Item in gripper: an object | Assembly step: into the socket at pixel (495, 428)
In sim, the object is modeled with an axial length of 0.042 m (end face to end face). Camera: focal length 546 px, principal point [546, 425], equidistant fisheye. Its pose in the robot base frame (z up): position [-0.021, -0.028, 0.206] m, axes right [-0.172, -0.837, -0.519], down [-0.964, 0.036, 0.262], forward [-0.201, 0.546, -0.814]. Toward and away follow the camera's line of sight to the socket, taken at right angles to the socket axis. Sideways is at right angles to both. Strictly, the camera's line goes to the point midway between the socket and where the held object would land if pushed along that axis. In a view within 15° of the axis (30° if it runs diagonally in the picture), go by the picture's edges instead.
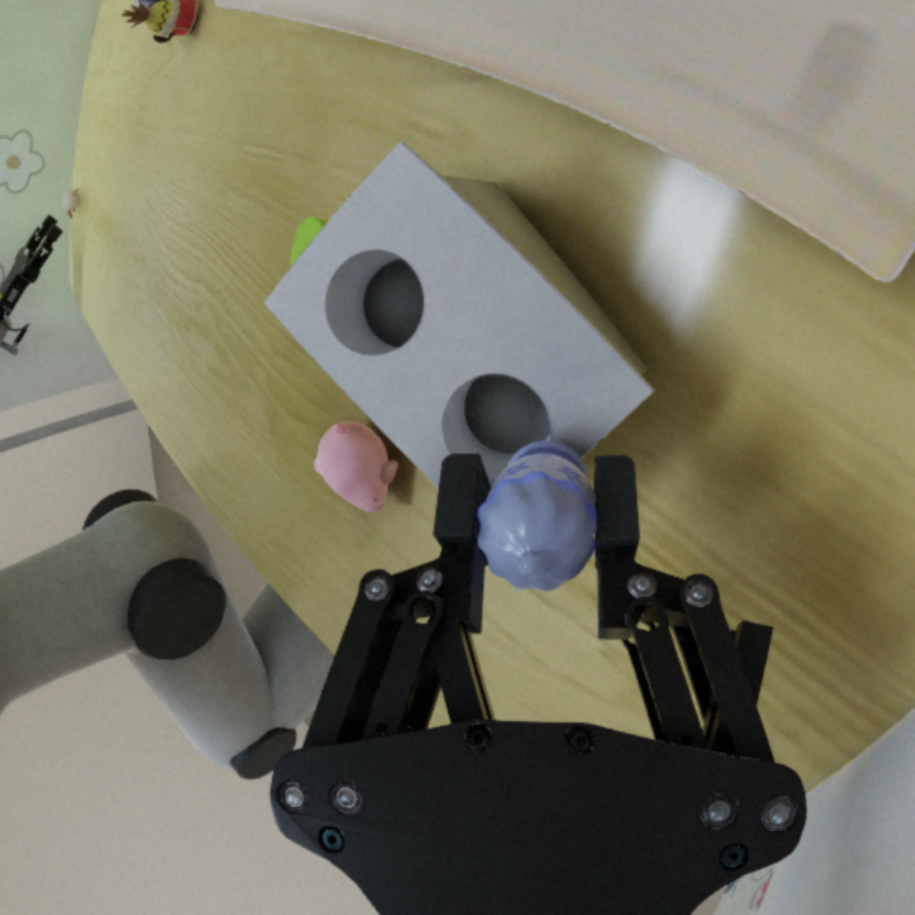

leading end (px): [546, 479]
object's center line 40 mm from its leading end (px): [530, 564]
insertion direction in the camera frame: [0.07, -0.21, 0.98]
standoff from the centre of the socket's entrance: 2.9 mm
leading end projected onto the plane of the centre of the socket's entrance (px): [547, 476]
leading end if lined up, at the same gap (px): [493, 431]

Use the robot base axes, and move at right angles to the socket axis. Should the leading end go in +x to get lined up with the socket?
yes

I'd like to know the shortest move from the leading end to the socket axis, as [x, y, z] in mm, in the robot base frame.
[13.8, 9.3, 4.7]

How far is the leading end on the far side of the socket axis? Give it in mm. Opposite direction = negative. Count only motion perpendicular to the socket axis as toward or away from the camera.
5.3

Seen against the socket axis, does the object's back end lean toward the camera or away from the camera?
away

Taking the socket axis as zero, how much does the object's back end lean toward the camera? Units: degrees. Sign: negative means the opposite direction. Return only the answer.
-3

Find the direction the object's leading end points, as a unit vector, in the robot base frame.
[0.05, 0.46, -0.89]

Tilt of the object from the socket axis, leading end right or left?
left

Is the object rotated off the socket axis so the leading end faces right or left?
left
